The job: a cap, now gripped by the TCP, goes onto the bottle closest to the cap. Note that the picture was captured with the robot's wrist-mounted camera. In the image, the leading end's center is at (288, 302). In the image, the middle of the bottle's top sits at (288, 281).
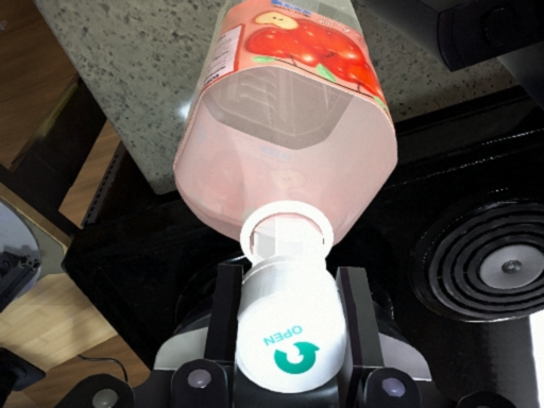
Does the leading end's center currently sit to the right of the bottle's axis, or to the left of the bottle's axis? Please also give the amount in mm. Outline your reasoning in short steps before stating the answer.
Leading end at (288, 302), bottle at (288, 281)
Gap along the axis ≈ 13.9 mm
Pushed straight on, it lands at (287, 269)
Its miss has a component of 0.5 px to the left
Scale that way ≈ 3.15 px/mm
Offset = 0.5 / 3.15 = 0.2 mm
So: 0.2 mm left
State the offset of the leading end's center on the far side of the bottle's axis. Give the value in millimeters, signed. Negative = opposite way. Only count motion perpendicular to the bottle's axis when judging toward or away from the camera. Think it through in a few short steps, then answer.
Leading end at (288, 302), bottle at (288, 281)
Gap along the axis ≈ 13.9 mm
Pushed straight on, it lands at (287, 269)
Its miss has a component of 12.0 px nearer to the camera
Scale that way ≈ 2.23 px/mm
Offset = 12.0 / 2.23 = 5.4 mm
So: -5.4
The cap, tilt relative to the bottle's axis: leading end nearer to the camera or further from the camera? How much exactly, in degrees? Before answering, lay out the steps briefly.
If it were straight, the cap would be seen about 48° from end-on
It's seen about 30° from end-on
Its back end leans 48 - 30 = 18° nearer to the camera, so its leading end points further from the camera
So: 18° further
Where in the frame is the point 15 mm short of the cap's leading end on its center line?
(290, 331)
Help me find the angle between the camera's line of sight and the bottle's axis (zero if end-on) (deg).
46
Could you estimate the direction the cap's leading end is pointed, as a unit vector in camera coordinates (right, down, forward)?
[-0.01, -0.33, 0.94]
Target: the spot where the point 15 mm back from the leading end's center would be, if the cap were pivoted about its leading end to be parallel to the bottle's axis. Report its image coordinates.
(288, 345)
